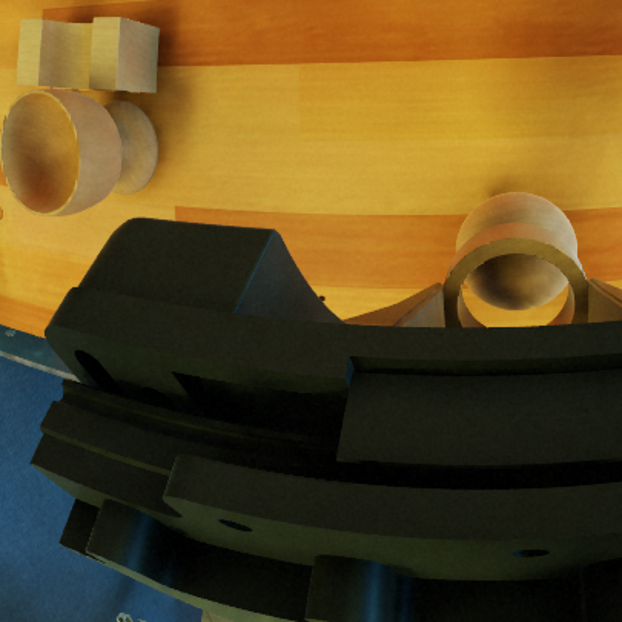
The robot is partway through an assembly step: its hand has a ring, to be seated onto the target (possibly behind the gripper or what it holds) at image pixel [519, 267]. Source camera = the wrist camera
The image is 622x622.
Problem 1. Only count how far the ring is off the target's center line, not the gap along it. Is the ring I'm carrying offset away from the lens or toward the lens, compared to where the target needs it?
It's offset away from the lens.

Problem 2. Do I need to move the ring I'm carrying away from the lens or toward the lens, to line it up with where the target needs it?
I need to move it toward the lens.

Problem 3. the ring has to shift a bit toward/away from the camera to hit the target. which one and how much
toward, 5 mm

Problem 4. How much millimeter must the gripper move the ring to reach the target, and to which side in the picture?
2 mm to the right

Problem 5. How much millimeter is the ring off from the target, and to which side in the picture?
2 mm to the left

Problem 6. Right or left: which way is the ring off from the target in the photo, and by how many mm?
Left, 2 mm

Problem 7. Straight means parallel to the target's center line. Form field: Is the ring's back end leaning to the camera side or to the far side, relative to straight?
The back end leans 3.9° to the far side.

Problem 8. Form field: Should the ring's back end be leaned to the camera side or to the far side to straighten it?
The back end should be leaned 3.9° to the camera side.

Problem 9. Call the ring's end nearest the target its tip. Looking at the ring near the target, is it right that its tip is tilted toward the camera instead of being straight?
Yes
